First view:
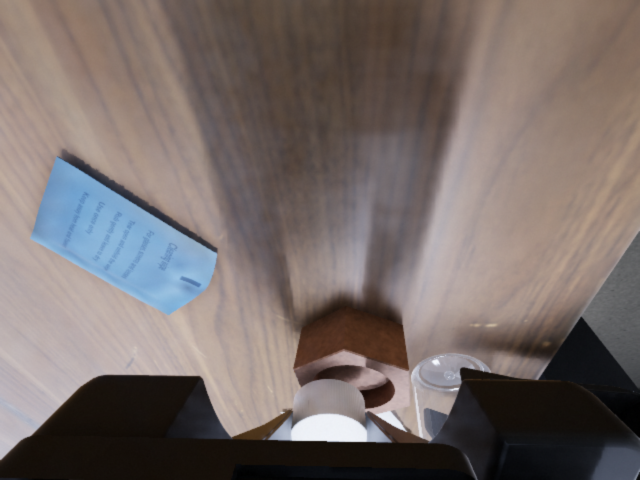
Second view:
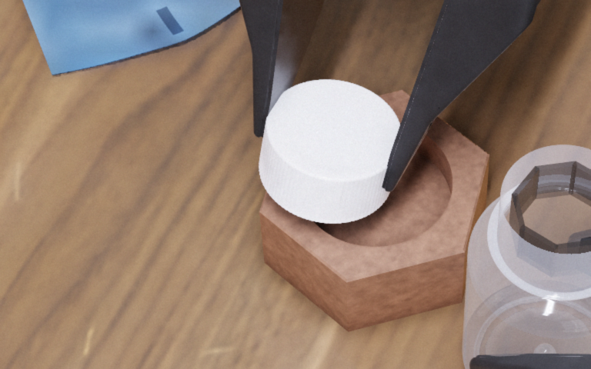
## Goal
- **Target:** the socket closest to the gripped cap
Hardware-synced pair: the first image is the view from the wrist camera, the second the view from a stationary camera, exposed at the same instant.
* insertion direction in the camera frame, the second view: [0.04, 0.56, 0.82]
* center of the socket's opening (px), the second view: (375, 181)
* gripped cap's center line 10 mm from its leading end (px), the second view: (330, 147)

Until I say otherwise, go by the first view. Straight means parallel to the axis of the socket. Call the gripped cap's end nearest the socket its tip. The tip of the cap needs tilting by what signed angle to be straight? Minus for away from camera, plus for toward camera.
+10°

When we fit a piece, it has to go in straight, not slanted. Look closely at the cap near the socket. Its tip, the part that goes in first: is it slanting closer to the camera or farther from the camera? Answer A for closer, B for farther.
B
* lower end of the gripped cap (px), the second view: (325, 171)
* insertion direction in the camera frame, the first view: [0.12, -0.57, 0.81]
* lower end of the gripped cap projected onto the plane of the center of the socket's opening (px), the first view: (329, 392)
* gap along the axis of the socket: 5.9 mm
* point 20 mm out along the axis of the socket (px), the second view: (374, 139)
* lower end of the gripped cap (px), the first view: (328, 403)

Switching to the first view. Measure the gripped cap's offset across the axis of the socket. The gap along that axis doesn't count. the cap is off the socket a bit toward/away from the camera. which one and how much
away, 6.1 mm

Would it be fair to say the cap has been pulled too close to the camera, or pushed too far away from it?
pushed
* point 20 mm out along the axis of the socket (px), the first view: (351, 431)
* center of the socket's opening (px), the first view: (352, 388)

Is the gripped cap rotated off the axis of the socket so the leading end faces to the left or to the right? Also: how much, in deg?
6 degrees left
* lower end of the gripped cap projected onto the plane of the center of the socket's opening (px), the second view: (326, 184)
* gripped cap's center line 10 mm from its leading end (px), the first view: (328, 422)

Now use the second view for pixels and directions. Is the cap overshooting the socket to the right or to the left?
left
